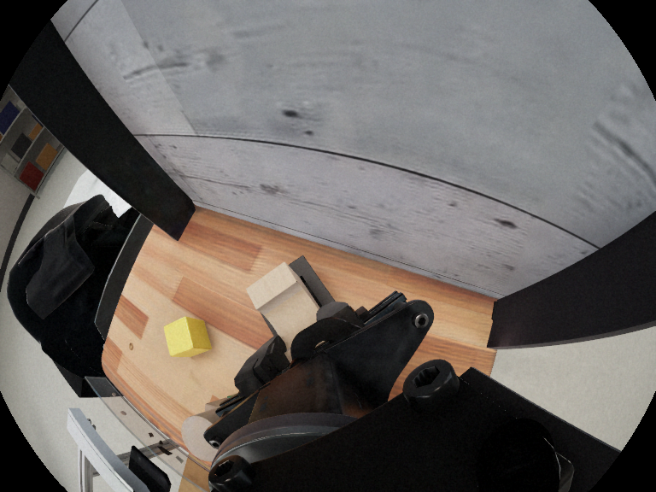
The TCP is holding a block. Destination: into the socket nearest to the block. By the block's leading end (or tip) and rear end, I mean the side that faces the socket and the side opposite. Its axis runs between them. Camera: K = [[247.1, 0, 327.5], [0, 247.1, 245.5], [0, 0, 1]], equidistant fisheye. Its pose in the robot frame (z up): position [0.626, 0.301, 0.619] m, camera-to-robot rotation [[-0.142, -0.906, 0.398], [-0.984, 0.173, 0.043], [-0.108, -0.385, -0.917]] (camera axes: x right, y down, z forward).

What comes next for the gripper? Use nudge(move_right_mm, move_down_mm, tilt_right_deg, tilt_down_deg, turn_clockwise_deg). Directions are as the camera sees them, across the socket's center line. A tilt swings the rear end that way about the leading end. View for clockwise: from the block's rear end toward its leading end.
nudge(0.2, 0.3, 5, 3, 0)
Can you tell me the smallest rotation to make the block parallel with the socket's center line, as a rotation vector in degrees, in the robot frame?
[5, -3, 0]
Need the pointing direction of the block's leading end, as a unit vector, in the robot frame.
[-0.06, -0.08, -0.99]
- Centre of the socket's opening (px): (306, 325)
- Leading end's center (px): (304, 324)
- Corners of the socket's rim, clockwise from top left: (264, 300), (301, 275), (354, 351), (312, 378)
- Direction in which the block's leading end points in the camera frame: [0.20, 0.42, 0.88]
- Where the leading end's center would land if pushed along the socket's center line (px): (306, 325)
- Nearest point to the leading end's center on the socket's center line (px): (304, 325)
